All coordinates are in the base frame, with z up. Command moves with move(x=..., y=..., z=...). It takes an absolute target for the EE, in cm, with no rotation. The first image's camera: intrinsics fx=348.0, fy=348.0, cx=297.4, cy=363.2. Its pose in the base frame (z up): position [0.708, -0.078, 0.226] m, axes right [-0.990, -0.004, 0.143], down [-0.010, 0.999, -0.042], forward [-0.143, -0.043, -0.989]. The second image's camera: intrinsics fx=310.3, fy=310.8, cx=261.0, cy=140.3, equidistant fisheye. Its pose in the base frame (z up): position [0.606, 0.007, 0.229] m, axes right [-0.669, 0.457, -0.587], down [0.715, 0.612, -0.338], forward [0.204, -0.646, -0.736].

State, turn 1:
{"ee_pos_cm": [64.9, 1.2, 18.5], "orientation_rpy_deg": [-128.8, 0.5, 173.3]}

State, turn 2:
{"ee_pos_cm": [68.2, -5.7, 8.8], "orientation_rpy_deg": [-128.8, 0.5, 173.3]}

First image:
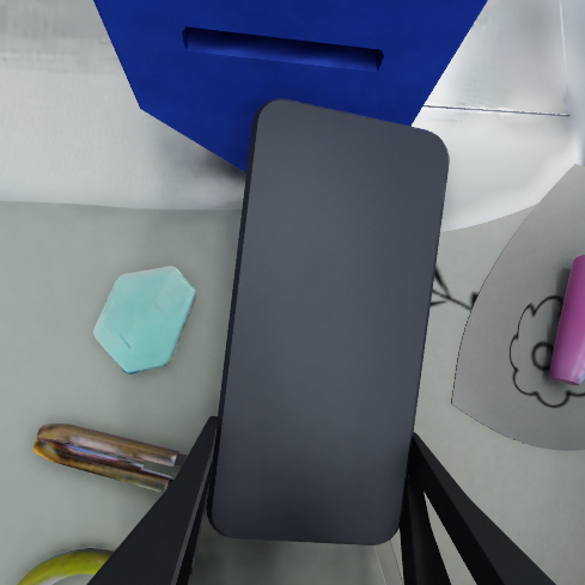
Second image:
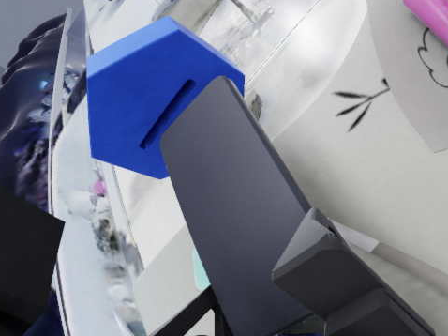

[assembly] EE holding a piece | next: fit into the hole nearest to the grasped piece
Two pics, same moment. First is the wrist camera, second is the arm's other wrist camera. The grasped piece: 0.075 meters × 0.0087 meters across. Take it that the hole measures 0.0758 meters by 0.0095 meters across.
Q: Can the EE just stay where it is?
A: move(x=68.2, y=-5.7, z=8.8)

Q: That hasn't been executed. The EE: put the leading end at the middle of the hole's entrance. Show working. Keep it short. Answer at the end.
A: Now at [68.2, -5.7, 8.8]
Move by [2.6, -2.8, -0.5]
x: 68.2 + 2.6 = 70.8
y: -5.7 - 2.8 = -8.5
z: 8.8 - 0.5 = 8.3
Answer: move(x=70.8, y=-8.5, z=8.3)

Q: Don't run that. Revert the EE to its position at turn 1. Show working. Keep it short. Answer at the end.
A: Now at [68.2, -5.7, 8.8]
Move by [-3.3, 6.9, 9.7]
x: 68.2 - 3.3 = 64.9
y: -5.7 + 6.9 = 1.2
z: 8.8 + 9.7 = 18.5
Answer: move(x=64.9, y=1.2, z=18.5)
